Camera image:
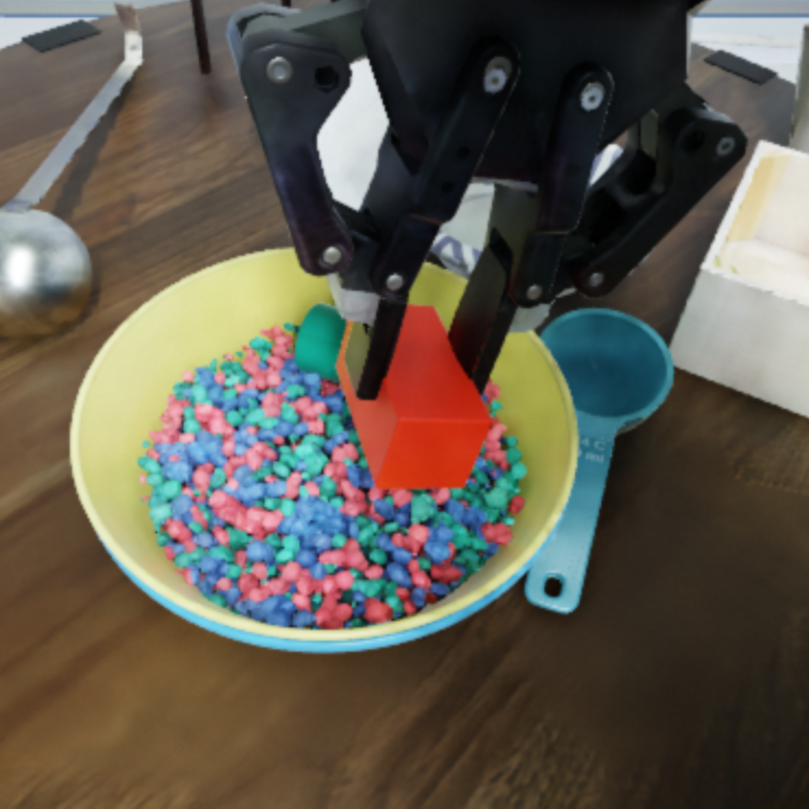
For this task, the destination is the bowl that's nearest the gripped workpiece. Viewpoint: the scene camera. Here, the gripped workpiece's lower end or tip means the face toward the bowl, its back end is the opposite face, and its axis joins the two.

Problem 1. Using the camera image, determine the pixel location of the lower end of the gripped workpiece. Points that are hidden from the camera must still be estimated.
(395, 424)

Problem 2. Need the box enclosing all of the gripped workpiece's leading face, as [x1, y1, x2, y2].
[334, 366, 465, 491]

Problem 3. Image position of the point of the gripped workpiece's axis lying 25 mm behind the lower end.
(415, 364)

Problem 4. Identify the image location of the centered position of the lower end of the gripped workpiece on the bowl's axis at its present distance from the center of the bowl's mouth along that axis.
(332, 380)

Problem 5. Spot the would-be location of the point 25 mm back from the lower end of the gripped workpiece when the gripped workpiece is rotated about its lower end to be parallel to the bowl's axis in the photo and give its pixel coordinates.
(399, 372)

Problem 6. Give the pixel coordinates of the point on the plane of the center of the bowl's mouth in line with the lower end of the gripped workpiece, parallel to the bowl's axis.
(393, 450)

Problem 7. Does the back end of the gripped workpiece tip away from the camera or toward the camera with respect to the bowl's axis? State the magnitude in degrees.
away, 10°

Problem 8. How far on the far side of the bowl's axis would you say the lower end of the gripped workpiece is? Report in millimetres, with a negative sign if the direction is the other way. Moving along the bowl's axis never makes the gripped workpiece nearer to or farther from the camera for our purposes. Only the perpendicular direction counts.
-19

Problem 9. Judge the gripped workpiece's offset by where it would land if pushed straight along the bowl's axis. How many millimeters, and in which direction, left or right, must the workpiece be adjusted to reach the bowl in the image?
22 mm, left

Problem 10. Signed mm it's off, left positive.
-22 mm

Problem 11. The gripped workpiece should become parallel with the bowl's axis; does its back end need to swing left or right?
left

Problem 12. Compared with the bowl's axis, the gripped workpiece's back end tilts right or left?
right

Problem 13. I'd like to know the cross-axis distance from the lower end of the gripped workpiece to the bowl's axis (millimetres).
29 mm

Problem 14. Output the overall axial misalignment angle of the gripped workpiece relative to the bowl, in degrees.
16°
